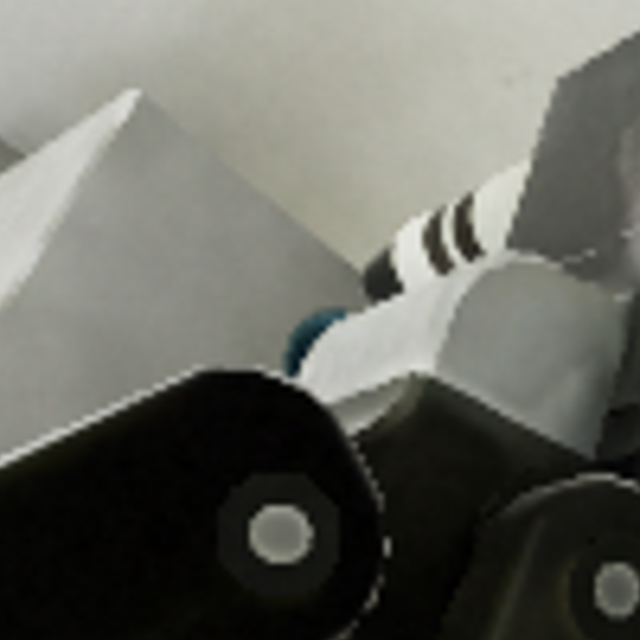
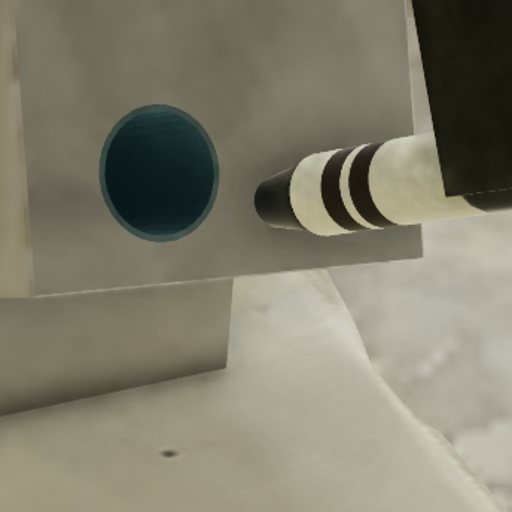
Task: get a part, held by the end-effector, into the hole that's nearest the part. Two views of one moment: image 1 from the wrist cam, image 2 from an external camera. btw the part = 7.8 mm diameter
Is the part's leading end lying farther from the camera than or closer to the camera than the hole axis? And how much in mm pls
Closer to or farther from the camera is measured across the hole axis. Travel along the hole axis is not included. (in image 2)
farther, 6 mm

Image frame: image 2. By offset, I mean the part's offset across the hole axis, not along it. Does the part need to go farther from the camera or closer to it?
Closer to the camera, by 6 mm.

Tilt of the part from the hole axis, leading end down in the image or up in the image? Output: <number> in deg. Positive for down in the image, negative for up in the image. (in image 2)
3

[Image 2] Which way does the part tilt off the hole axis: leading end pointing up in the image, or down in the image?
down

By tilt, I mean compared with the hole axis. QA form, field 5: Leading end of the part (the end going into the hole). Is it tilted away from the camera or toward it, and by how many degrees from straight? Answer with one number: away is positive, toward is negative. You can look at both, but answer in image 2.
-4°

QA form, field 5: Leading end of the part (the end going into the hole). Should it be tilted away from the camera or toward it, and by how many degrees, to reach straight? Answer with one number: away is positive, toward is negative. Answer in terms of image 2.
4°
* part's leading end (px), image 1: [378, 285]
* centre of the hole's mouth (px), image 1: [343, 378]
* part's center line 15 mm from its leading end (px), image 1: [472, 241]
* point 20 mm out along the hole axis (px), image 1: [477, 330]
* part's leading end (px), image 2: [269, 203]
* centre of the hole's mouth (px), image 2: [160, 173]
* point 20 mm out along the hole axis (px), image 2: [266, 163]
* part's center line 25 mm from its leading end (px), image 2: [435, 176]
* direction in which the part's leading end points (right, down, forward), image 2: [-0.58, 0.10, 0.81]
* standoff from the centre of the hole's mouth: 11 mm
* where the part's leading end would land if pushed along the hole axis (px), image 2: [213, 206]
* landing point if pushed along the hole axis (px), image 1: [312, 312]

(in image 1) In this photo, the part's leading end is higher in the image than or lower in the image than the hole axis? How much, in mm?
higher, 7 mm
